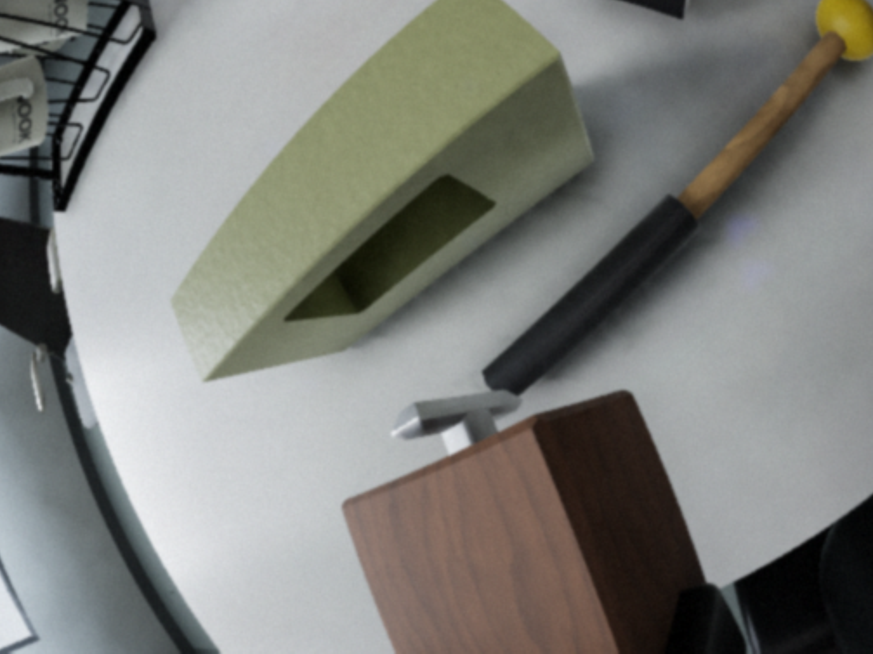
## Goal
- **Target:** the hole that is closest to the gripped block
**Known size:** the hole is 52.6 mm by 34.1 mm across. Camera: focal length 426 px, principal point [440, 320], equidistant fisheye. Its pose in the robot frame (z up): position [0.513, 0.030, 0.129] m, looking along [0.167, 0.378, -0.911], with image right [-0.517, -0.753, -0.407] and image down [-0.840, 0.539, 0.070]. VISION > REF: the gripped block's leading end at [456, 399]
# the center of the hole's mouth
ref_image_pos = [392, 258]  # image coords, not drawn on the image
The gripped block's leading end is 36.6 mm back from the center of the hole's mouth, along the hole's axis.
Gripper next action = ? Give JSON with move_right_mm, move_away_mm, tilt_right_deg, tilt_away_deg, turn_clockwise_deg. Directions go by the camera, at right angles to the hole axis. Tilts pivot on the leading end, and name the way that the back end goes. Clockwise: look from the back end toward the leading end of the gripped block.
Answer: {"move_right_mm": 3.8, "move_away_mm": 18.6, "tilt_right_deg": 10, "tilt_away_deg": 12, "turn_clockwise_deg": 14}
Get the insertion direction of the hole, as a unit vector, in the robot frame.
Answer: [1.00, 0.00, 0.00]
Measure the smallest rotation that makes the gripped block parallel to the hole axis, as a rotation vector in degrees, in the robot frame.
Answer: [0, -15, 4]
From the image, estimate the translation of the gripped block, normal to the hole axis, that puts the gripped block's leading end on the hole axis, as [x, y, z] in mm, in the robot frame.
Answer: [0.0, 4.4, -18.5]
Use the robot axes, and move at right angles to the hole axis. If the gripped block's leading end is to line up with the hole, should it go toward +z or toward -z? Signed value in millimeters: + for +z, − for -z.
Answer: -18.5
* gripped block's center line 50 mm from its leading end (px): [551, 644]
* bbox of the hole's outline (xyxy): [279, 172, 498, 322]
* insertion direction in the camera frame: [-0.52, -0.84, 0.17]
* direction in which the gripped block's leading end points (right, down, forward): [-0.34, -0.86, 0.38]
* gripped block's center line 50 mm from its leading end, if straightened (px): [584, 601]
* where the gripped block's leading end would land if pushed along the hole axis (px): [361, 240]
